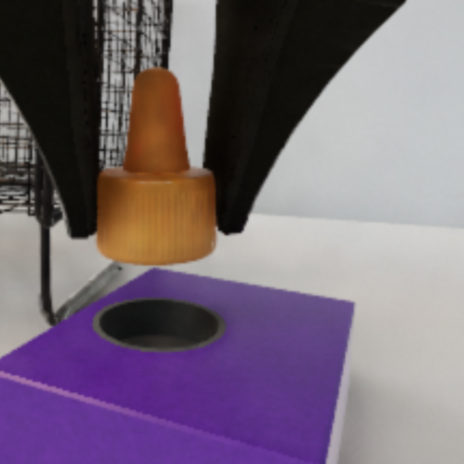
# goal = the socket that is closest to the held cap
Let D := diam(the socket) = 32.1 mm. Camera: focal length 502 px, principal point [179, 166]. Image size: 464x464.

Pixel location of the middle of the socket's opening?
[159, 321]
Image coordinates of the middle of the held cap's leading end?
[156, 246]
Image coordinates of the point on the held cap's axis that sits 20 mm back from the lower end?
[156, 170]
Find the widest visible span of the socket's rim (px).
120
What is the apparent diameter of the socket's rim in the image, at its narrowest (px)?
48
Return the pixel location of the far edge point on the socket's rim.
[160, 299]
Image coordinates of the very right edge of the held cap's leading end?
[216, 246]
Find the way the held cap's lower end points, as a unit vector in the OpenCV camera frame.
[0.00, 0.99, 0.13]
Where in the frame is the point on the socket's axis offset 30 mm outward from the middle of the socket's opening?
[164, 211]
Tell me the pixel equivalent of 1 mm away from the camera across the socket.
1.5
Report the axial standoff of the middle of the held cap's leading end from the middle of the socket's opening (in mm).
20.9
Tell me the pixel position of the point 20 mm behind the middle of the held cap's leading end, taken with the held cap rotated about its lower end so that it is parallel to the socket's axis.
[160, 170]
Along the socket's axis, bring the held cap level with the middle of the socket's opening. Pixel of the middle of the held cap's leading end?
[153, 323]
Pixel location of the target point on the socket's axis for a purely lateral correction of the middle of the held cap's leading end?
[162, 245]
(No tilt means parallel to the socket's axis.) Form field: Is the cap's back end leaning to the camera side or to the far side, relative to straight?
The back end leans 2° to the camera side.
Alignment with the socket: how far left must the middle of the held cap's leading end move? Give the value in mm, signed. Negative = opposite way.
-1.6
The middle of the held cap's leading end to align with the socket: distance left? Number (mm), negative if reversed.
-1.6
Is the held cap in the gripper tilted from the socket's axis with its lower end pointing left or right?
Right
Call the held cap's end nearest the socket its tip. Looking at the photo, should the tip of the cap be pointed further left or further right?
It should be pointed further left.
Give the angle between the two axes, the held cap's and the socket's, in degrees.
3
